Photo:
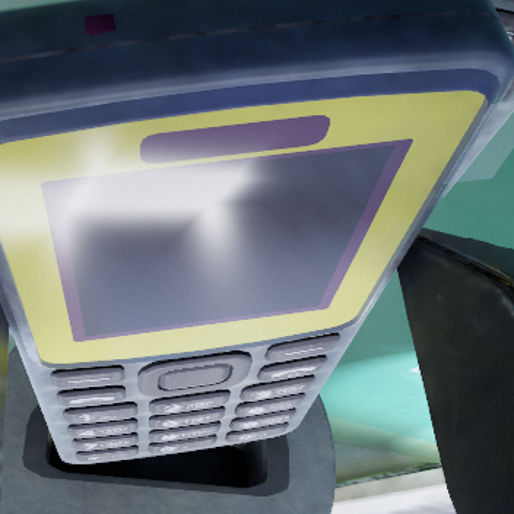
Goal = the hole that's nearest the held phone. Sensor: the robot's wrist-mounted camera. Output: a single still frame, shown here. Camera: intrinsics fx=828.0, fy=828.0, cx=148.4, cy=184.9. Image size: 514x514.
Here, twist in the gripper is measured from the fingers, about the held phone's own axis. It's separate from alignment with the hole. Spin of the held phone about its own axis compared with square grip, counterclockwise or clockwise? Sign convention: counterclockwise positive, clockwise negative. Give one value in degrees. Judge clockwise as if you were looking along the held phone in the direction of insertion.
8
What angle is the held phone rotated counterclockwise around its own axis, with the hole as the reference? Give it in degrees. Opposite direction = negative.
12
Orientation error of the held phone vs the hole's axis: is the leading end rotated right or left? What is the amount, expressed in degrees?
right, 5°
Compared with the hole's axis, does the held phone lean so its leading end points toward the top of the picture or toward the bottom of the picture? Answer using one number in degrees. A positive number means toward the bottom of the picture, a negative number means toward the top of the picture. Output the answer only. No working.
0
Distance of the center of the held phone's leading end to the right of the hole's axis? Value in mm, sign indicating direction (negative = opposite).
1.9
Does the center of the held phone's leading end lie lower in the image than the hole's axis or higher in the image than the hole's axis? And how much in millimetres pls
lower, 0.1 mm
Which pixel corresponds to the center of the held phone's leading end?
(175, 428)
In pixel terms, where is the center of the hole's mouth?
(158, 446)
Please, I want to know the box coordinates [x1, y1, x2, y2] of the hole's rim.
[45, 407, 267, 487]
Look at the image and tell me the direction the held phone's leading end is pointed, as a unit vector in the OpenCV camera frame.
[-0.01, 0.51, 0.86]
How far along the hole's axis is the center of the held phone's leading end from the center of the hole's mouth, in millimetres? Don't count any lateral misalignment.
Hard to tell from nearly end-on: probably 7 to 27 mm. A look from the side would help.
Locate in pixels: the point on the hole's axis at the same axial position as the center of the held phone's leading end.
(166, 427)
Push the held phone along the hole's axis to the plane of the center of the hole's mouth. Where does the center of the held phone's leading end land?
(166, 447)
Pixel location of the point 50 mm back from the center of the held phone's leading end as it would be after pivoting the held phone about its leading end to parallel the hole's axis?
(214, 347)
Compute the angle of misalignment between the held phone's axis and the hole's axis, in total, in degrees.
5°
